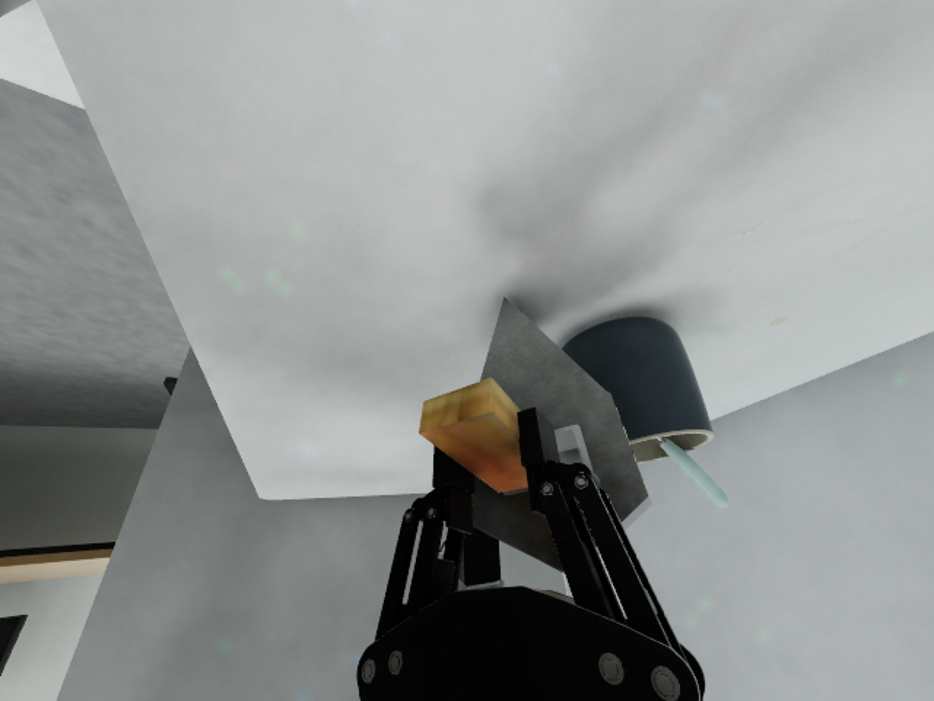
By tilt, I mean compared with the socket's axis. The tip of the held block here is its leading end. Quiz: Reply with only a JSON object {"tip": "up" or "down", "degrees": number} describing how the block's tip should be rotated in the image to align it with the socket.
{"tip": "up", "degrees": 9}

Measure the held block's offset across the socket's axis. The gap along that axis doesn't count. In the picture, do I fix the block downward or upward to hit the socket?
Fix it upward in the picture.

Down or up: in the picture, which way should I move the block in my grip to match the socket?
up

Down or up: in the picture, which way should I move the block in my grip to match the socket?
up

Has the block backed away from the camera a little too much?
Yes

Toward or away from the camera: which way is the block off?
Away from the camera

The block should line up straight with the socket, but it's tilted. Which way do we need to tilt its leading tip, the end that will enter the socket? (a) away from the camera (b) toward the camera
a
